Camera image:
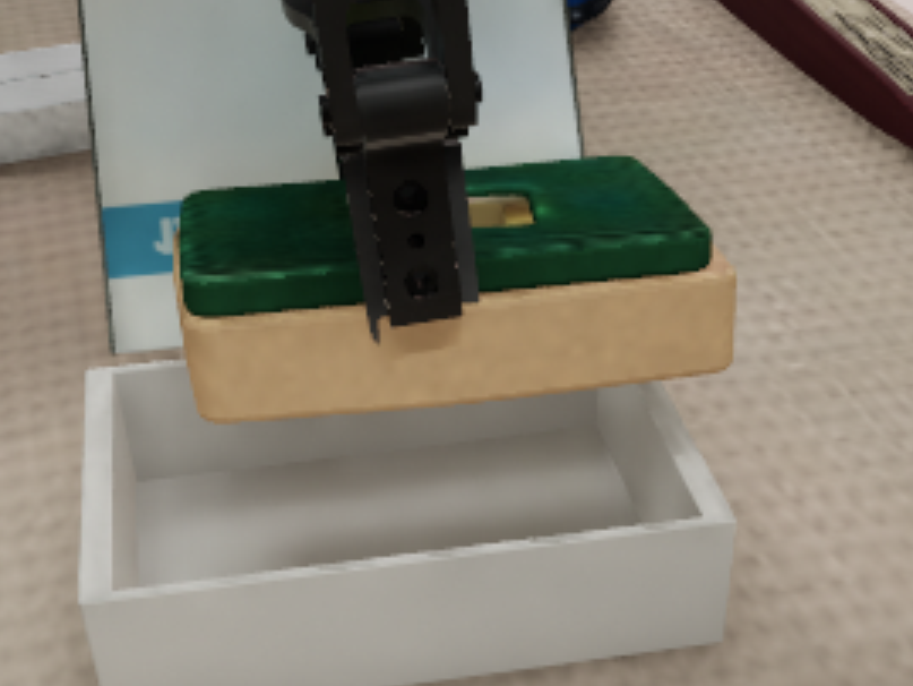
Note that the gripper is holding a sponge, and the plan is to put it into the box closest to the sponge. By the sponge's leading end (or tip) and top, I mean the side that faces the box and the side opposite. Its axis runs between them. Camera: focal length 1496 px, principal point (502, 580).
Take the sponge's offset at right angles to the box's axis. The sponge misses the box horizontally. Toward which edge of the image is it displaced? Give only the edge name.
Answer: right
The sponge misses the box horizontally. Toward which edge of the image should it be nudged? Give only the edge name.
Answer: left
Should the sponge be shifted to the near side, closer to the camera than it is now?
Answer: Yes
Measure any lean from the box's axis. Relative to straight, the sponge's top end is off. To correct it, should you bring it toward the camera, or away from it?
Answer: toward
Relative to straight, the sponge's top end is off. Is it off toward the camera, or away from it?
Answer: away
